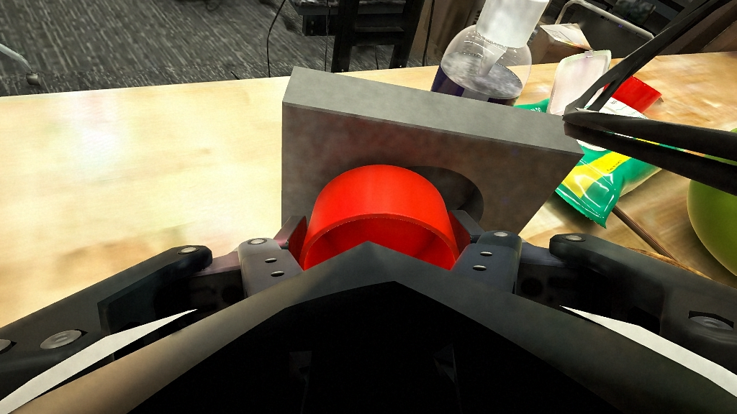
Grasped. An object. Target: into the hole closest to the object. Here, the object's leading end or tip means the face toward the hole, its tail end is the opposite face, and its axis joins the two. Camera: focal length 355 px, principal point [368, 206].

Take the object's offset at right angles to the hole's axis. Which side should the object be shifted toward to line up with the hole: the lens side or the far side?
the far side
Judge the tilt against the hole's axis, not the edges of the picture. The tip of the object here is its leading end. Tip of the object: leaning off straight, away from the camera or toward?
Away
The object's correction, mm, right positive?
17.5 mm
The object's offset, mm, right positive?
-17.5 mm
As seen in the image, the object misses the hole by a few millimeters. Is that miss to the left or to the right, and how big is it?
To the left, 17.5 mm
